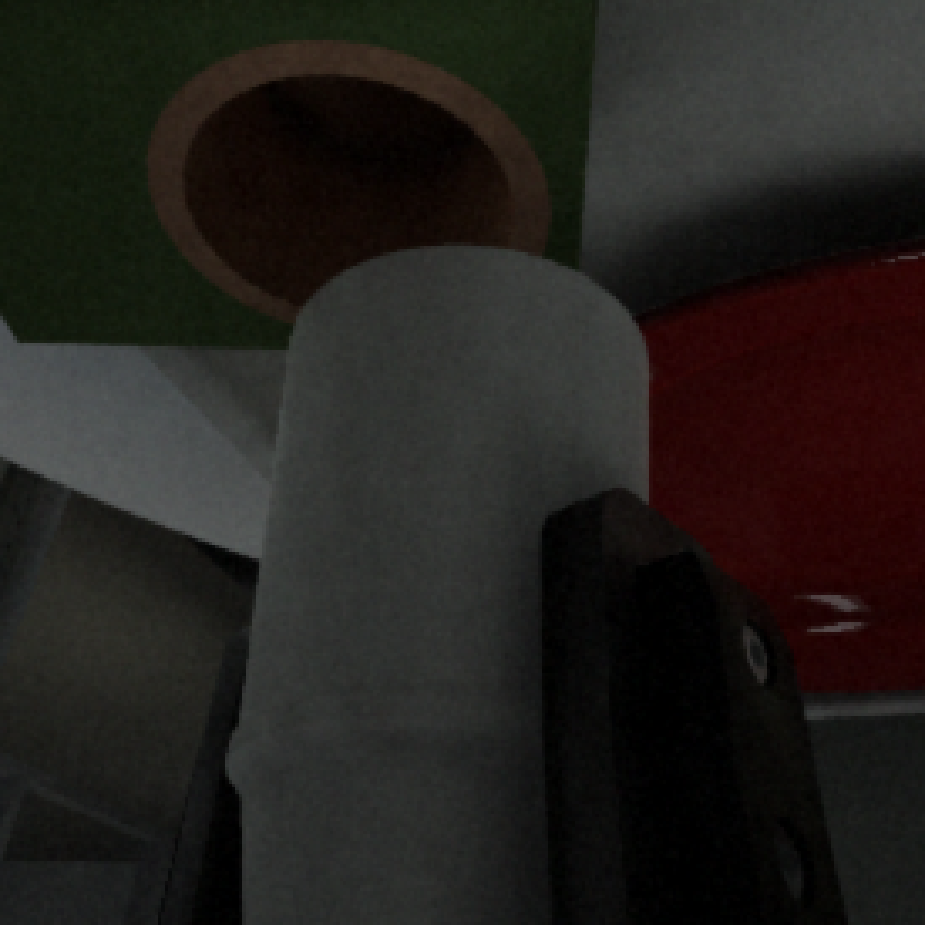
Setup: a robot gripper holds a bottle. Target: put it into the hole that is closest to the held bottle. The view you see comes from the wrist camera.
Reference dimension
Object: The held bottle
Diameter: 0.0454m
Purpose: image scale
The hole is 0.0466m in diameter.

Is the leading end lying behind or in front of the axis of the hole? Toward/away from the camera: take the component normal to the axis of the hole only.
behind
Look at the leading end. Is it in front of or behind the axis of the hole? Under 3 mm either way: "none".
none
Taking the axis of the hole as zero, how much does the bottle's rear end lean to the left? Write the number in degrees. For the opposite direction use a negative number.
-1
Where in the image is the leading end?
[468, 367]
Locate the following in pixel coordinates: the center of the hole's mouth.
[349, 212]
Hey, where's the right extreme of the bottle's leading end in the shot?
[640, 390]
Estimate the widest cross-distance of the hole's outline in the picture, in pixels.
336
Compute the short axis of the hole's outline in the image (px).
237
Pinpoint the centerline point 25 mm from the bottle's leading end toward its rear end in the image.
[456, 548]
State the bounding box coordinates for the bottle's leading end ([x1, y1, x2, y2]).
[292, 242, 646, 462]
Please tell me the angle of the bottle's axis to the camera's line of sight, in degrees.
53
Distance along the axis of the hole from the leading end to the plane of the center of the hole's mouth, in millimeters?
22 mm
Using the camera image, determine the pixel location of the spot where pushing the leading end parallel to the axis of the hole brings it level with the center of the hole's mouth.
[478, 243]
